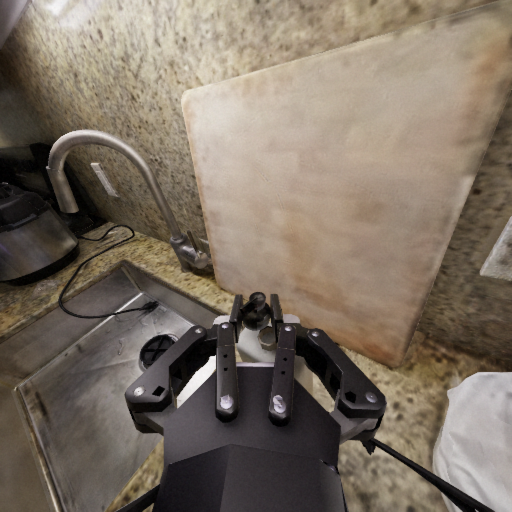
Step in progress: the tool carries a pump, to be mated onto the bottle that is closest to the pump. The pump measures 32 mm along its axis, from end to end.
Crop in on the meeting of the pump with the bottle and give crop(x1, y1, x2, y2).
crop(210, 280, 310, 380)
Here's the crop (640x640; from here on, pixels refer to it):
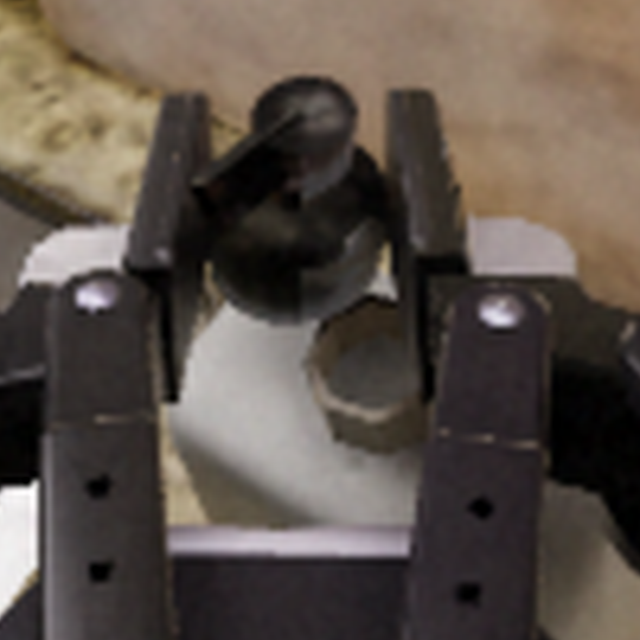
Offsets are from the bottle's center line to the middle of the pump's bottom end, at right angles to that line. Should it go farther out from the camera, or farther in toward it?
Farther in toward the camera, 15.2 mm.
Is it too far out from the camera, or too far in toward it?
Too far out from the camera, 15.2 mm.
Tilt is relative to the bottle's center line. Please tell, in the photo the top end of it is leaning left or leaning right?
right
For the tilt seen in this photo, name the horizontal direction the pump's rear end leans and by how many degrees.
Right, 11°
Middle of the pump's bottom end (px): (296, 253)
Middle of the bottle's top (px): (374, 354)
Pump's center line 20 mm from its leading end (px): (301, 163)
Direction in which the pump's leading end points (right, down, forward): [-0.03, 0.79, 0.61]
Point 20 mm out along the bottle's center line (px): (353, 267)
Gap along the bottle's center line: 6.0 mm
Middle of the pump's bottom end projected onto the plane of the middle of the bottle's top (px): (302, 278)
